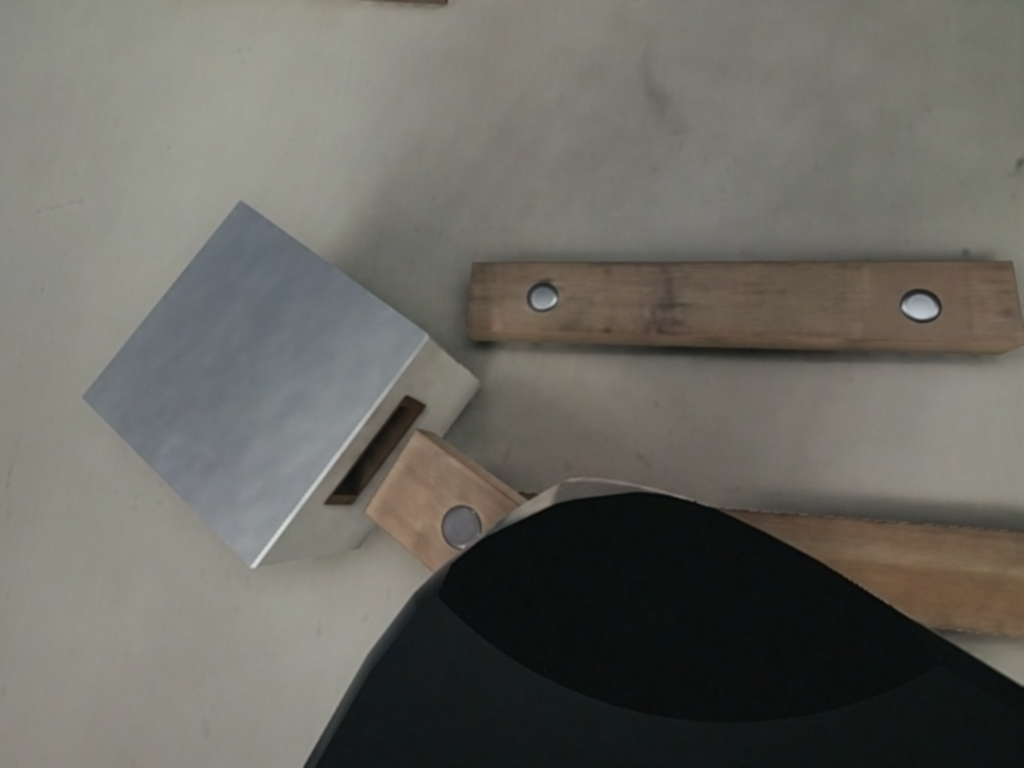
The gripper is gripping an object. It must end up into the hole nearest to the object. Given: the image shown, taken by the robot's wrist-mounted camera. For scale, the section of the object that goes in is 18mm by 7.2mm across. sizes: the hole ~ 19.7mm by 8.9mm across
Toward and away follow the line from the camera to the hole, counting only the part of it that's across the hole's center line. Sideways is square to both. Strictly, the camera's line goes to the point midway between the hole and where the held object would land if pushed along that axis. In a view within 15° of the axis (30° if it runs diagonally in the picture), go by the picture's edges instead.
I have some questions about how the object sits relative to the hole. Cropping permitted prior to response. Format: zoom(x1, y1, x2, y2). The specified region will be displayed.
zoom(310, 330, 560, 580)
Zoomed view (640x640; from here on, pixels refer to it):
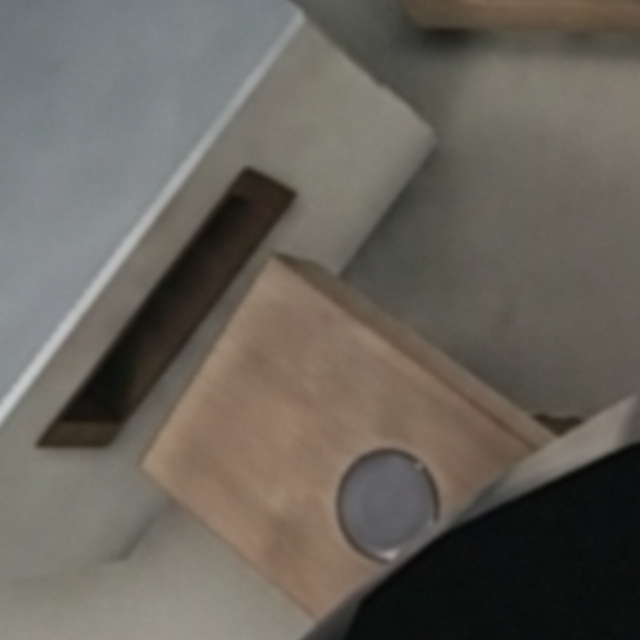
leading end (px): (227, 359)
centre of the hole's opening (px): (173, 312)
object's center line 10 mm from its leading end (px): (331, 440)
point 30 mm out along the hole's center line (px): (495, 579)
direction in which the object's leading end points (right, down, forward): [-0.79, -0.50, 0.35]
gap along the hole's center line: 5.5 mm
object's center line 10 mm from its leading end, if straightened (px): (331, 446)
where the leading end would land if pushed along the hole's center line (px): (172, 314)
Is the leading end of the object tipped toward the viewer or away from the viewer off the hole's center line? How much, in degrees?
5° away
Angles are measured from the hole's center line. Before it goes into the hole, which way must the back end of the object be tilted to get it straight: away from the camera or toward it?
The back end must be tilted 5° away from the camera.
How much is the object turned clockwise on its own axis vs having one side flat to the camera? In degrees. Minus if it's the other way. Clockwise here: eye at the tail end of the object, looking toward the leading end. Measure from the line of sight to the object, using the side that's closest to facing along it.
-16
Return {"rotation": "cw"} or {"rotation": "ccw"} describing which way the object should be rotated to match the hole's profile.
{"rotation": "cw"}
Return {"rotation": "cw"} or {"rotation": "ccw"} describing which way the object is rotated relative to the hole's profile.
{"rotation": "ccw"}
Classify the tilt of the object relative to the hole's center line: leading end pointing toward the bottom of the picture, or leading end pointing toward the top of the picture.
down
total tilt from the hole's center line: 5°
